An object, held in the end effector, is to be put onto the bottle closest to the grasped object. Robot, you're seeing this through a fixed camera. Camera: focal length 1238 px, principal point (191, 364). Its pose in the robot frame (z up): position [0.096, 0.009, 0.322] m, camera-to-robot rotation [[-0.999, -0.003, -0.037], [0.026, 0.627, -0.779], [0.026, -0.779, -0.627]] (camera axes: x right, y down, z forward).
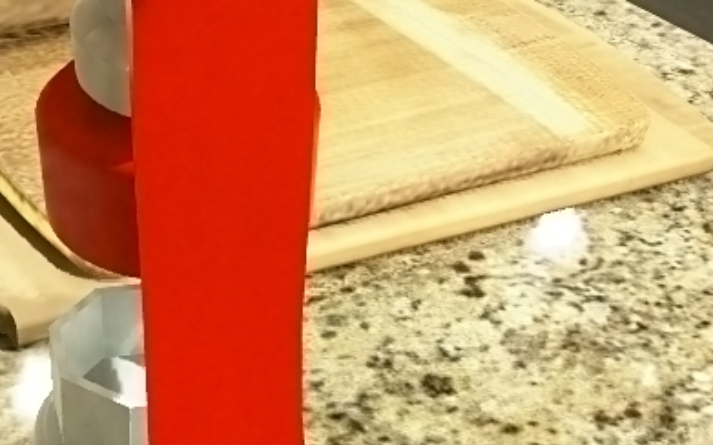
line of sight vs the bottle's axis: 52.3°
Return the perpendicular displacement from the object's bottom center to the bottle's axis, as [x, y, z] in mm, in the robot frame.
[3.4, 3.2, 0.0]
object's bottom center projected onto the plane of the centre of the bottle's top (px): (177, 325)
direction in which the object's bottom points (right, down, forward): [0.01, 0.73, 0.68]
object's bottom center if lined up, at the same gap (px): (152, 210)
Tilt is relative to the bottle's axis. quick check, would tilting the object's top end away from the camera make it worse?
no
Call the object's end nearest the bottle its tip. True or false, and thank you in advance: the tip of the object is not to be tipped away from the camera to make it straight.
True
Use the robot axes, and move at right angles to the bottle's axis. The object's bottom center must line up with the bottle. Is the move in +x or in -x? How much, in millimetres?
+x, 3.4 mm
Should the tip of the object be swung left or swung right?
It should be swung left.
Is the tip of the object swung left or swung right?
It's swung right.
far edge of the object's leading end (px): (179, 125)
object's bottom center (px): (180, 197)
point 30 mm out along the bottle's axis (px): (152, 134)
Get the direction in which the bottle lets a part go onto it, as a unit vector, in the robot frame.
[0.00, 0.00, -1.00]
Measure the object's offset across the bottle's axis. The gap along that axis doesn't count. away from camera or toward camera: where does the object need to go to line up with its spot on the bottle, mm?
toward camera, 3.2 mm
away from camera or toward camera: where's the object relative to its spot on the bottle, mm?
away from camera, 3.2 mm
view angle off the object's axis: 54.8°
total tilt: 4.7°
